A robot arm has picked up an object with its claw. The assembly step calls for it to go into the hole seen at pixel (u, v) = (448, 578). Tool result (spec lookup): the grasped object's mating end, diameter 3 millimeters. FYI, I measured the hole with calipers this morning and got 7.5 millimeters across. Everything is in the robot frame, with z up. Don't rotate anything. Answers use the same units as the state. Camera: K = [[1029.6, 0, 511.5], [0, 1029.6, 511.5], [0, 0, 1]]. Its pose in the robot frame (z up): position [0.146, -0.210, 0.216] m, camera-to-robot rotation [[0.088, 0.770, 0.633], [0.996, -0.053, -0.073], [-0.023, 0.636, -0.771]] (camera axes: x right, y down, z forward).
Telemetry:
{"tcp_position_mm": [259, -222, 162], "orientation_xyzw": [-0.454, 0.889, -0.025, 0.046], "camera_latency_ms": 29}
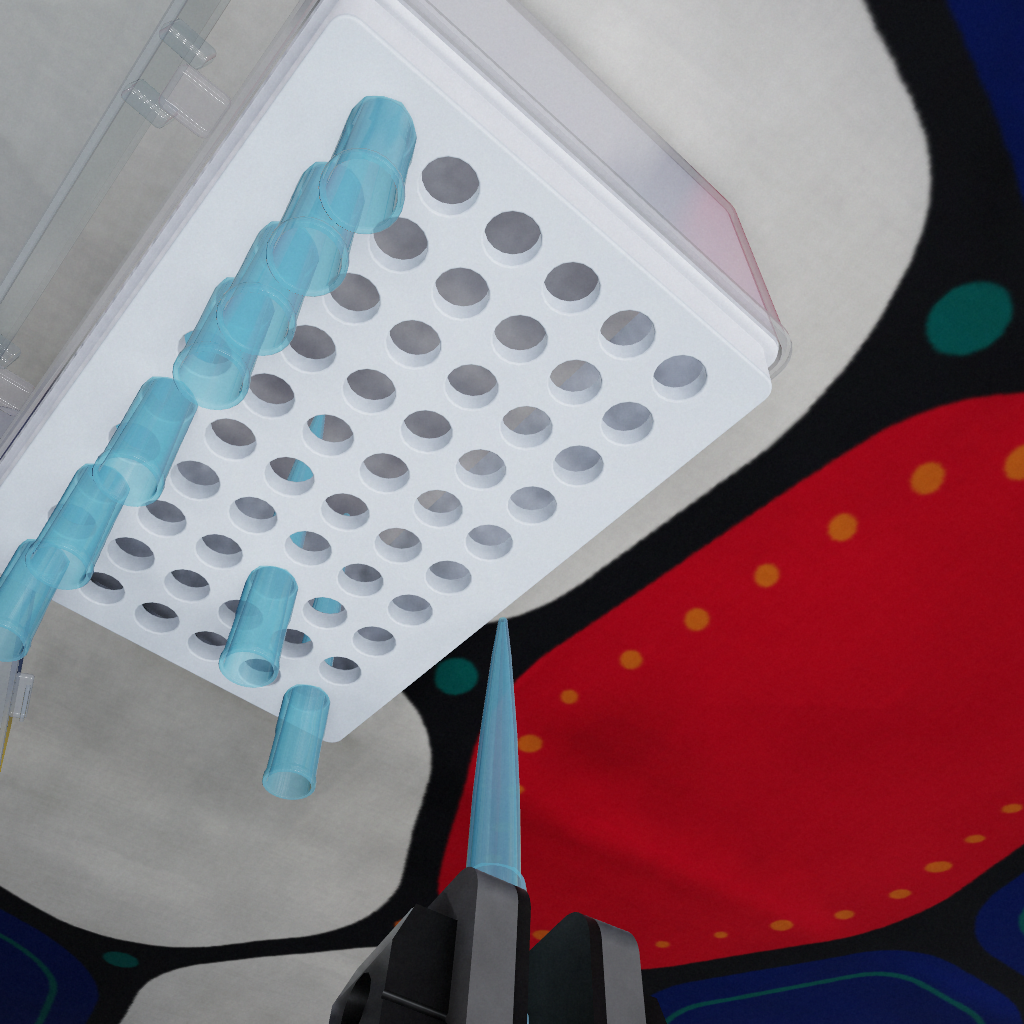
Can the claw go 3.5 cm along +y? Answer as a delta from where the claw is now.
[0, 35, 0]
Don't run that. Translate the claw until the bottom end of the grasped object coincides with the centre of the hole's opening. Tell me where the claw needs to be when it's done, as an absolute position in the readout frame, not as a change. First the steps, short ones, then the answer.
Now at [259, -222, 162]
Move by [-7, -9, -3]
x: 259 - 7 = 252
y: -222 - 9 = -231
z: 162 - 3 = 159
Answer: [252, -231, 159]
